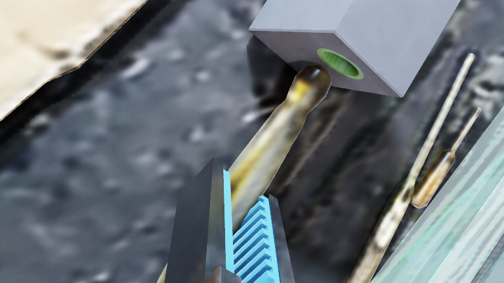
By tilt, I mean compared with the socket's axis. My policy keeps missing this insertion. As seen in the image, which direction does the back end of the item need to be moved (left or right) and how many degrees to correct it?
Right, 3 degrees
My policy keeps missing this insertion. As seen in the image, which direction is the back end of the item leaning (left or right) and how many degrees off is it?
Left, 3 degrees
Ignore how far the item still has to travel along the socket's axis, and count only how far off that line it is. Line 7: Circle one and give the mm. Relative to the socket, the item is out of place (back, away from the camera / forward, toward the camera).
Back, away from the camera, 9.5 mm
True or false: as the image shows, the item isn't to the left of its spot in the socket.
False
